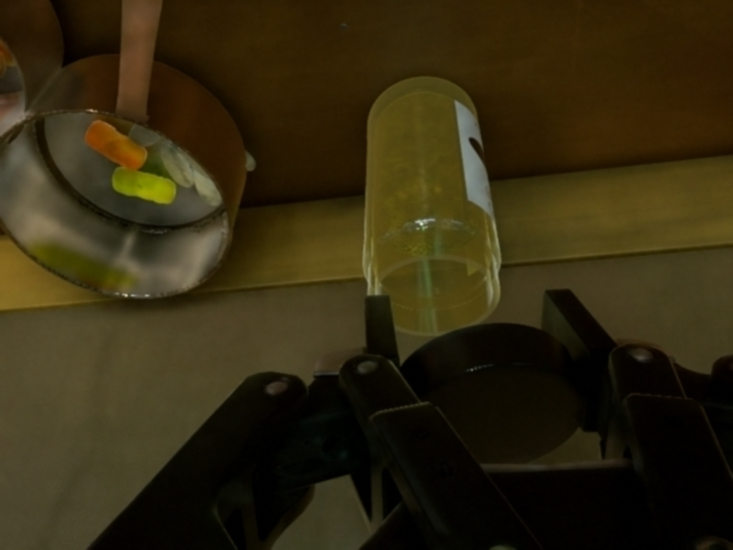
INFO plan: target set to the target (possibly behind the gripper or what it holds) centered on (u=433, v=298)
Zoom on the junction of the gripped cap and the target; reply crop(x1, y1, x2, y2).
crop(260, 110, 640, 490)
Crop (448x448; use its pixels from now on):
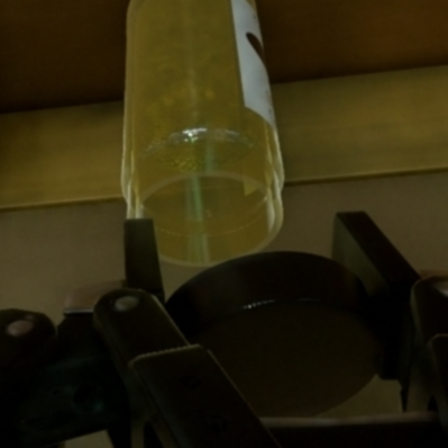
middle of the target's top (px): (204, 222)
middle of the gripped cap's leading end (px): (261, 322)
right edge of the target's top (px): (283, 215)
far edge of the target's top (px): (210, 266)
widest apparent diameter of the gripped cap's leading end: 215 px
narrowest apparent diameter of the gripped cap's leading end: 126 px
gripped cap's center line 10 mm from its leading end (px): (271, 363)
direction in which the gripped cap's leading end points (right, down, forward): [-0.06, -0.68, 0.73]
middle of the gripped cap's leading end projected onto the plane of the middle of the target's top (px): (246, 199)
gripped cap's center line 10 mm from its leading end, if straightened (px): (266, 366)
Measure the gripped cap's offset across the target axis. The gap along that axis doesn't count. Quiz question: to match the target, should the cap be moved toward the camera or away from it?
Away from it
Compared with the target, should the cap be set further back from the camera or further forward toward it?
Further back
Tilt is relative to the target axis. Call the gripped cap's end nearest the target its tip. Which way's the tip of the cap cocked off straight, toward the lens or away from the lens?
Away
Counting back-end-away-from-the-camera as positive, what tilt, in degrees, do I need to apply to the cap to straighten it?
6 degrees
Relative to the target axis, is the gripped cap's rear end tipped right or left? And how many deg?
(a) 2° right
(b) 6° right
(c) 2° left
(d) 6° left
b
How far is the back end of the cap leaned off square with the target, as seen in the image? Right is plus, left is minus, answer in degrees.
6°
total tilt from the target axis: 8°
